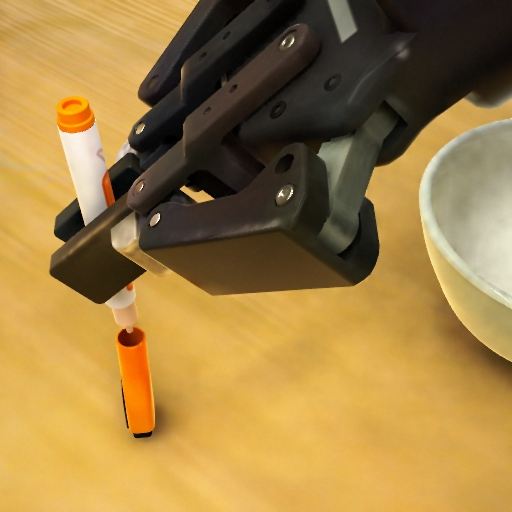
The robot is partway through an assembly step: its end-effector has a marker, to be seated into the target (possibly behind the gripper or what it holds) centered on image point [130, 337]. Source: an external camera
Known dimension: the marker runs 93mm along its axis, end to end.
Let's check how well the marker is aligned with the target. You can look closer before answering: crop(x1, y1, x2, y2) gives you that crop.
crop(70, 260, 170, 360)
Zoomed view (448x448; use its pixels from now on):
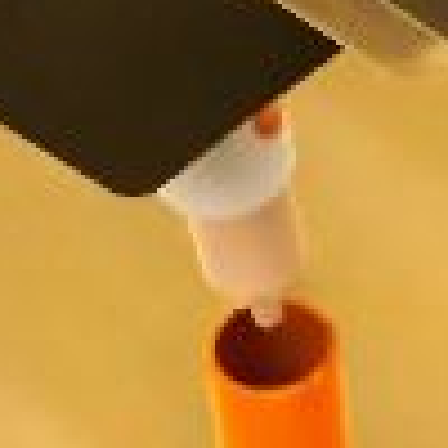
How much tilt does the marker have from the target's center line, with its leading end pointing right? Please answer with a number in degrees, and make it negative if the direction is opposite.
+4
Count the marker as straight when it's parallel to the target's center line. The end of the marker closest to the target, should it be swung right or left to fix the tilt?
It should be swung left.
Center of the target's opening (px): x=272, y=345
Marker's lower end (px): x=270, y=323
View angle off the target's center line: 42°
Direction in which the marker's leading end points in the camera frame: [0.06, 0.72, 0.69]
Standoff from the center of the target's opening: 2.2 mm
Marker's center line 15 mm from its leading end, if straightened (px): x=251, y=188
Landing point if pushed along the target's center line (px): x=273, y=342
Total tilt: 4°
